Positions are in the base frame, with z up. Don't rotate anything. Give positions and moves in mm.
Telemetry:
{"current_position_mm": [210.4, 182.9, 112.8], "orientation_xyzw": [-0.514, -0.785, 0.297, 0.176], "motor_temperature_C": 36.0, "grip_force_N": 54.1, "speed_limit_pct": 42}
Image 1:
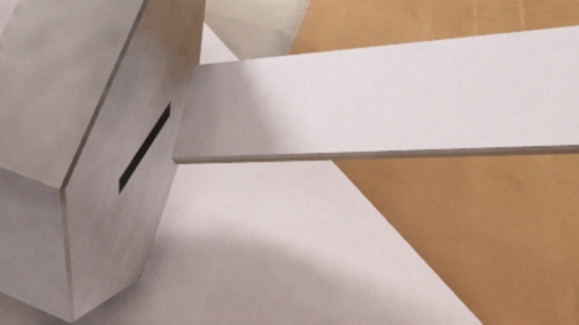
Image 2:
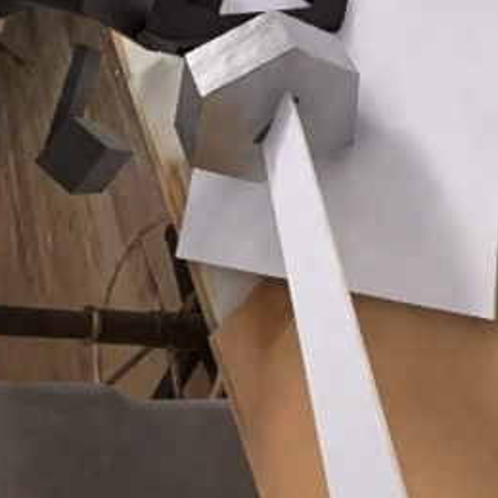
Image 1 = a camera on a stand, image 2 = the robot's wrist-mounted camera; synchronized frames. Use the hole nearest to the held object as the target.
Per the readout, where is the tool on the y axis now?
182.9 mm
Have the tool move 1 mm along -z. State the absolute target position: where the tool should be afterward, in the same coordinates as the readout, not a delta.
[210.4, 182.9, 111.8]
